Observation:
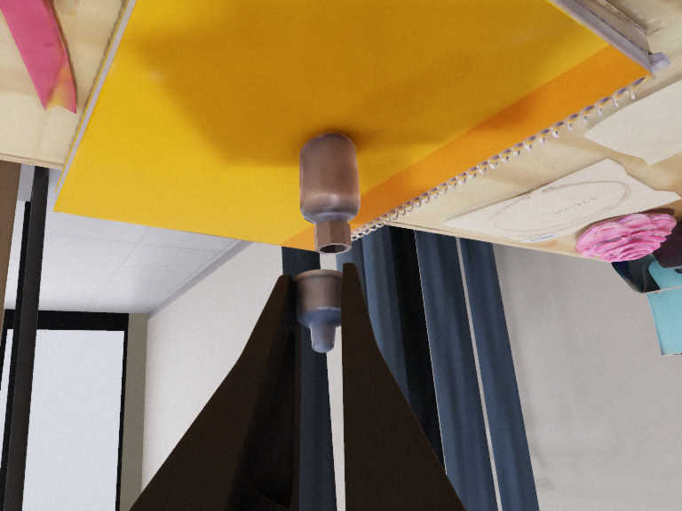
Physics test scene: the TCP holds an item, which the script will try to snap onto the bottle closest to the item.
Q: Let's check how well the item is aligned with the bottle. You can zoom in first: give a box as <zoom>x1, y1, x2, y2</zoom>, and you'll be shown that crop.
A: <zoom>200, 170, 450, 420</zoom>
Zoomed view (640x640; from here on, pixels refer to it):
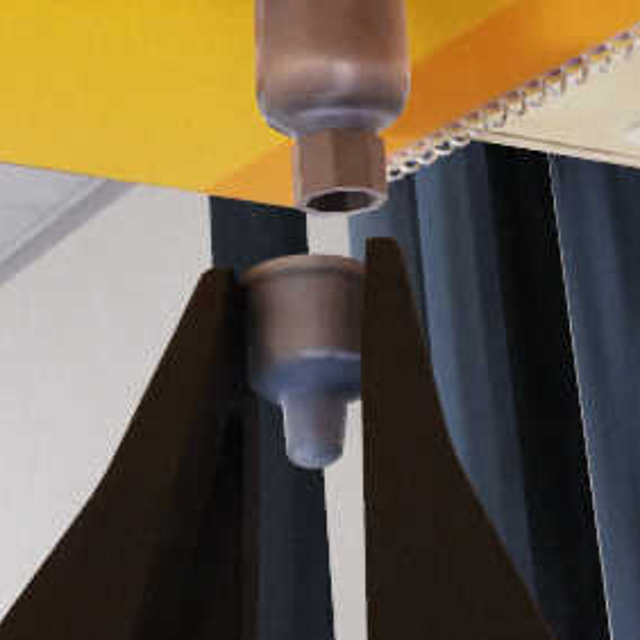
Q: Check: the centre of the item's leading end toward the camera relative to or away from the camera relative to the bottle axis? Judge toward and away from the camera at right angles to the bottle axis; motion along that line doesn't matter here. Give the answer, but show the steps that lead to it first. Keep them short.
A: Leading end at [310, 284], bottle at [341, 202]
Gap along the axis ≈ 15.0 mm
Pushed straight on, it lands at [302, 166]
Its miss has a component of 38.9 px toward the camera
Scale that way ≈ 2.49 px/mm
Offset = 38.9 / 2.49 = 15.6 mm
Final answer: Toward
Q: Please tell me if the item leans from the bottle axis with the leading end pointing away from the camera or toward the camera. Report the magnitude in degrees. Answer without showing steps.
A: Away, 12 degrees
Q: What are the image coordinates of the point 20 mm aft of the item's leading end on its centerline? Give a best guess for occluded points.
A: [314, 445]
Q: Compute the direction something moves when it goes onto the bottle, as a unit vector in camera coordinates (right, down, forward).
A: [-0.08, -0.95, 0.29]
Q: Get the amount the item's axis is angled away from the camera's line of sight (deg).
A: 64 degrees
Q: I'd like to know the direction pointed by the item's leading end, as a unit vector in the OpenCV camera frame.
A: [-0.04, -0.87, 0.49]
